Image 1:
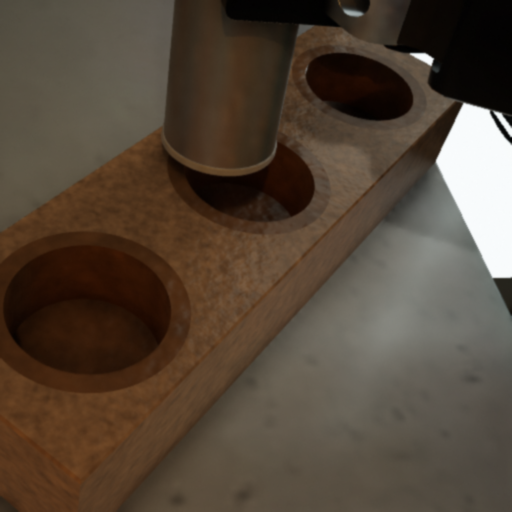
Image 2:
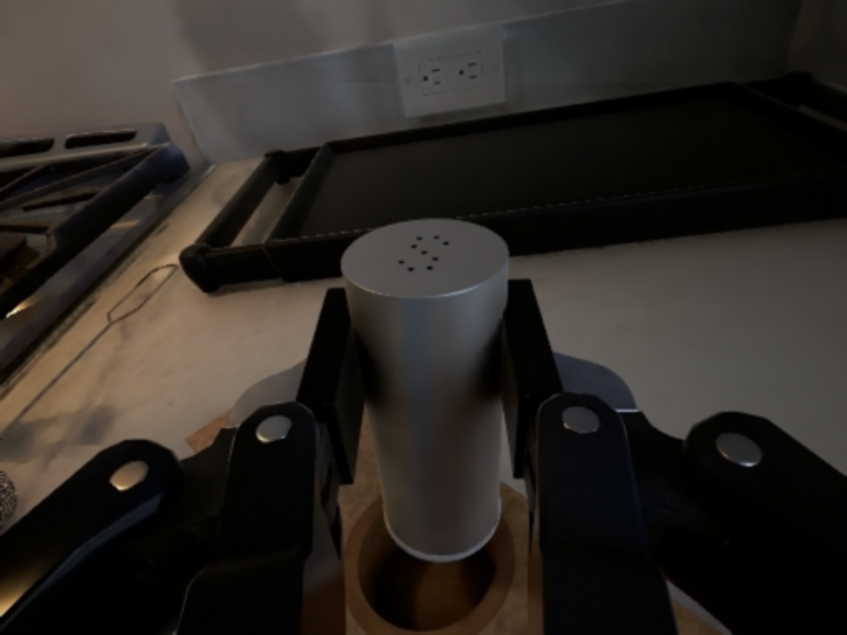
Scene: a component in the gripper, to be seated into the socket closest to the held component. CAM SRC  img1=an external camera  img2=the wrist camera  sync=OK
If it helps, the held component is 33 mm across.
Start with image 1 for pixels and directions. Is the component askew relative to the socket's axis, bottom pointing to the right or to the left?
Right

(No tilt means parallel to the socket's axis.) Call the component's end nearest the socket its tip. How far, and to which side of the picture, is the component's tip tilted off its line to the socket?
3° to the right

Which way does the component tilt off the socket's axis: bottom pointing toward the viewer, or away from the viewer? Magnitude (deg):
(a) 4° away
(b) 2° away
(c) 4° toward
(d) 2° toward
c

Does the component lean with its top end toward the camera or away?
away

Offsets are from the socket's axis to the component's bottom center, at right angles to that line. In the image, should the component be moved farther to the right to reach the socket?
Yes

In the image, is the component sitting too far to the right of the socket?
No

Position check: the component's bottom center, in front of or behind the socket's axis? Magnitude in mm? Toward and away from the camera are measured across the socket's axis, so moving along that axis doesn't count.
2 mm behind

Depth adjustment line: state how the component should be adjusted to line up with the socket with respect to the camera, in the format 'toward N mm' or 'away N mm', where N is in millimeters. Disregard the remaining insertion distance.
toward 2 mm

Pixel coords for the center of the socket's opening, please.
x=250, y=174

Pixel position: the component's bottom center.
x=218, y=142

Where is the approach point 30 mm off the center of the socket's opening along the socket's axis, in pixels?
x=272, y=89

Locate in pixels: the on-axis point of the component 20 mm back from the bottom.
x=228, y=80

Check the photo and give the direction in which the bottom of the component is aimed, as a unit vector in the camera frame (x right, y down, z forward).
[-0.15, 0.73, 0.66]

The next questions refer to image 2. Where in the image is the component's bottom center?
x=441, y=505

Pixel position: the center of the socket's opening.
x=426, y=553

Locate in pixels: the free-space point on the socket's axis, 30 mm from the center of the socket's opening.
x=407, y=489

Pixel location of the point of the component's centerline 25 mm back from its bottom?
x=437, y=446

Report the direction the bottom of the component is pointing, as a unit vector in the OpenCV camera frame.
[0.06, 0.82, 0.57]

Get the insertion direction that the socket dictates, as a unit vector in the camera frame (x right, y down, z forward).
[0.15, 0.79, 0.59]

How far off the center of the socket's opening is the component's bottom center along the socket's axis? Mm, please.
7 mm

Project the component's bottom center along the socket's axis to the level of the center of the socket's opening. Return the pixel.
x=445, y=519

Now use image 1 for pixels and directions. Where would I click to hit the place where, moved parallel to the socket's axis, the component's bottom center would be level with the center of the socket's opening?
x=214, y=160
